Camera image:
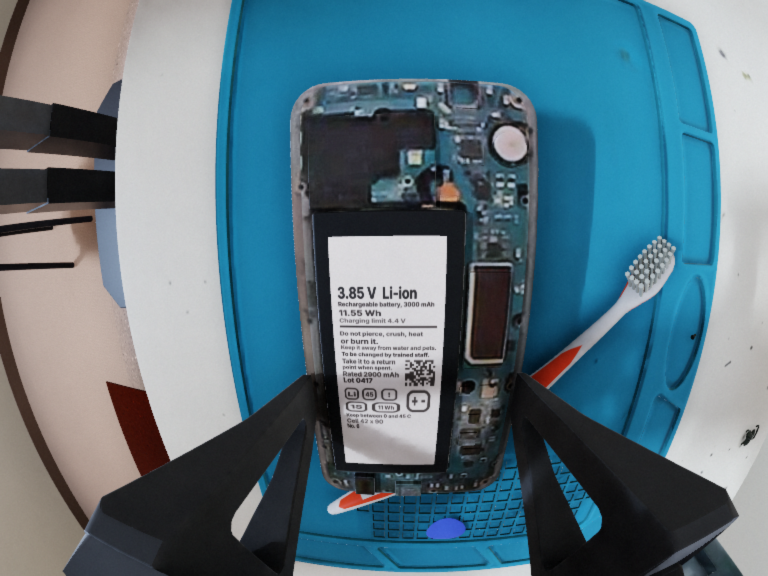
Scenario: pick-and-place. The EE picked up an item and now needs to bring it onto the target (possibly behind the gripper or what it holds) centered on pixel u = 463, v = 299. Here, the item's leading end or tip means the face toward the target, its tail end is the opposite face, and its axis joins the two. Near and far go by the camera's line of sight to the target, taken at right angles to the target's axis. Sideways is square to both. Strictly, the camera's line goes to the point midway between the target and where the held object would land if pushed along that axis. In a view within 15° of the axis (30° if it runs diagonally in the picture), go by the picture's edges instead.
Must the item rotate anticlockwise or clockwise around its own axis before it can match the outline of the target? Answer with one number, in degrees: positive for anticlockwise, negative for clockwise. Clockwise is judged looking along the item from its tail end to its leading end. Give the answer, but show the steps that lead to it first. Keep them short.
Across its leading end, its midline runs from (302, 326) to (526, 326)
Matched to the target, that would run from (302, 325) to (526, 327)
So it's rolled about 1° anticlockwise
=> -1
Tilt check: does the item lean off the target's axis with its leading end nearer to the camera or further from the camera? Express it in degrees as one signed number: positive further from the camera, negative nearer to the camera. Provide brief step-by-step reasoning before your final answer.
Leading end at (415, 328)
10 mm back along its center line: (416, 342)
If it were straight, that would be at (416, 340)
The difference has a component of 2.1 px further from the camera
At about 3.46 px/mm, that's 2.1 / 3.46 = 0.6 mm
Its tail end leans asin(0.6 / 10) = 3° that way, so its leading end points nearer to the camera
=> -3
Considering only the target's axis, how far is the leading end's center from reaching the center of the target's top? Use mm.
24.6 mm
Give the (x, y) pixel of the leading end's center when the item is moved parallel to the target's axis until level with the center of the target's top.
(414, 306)
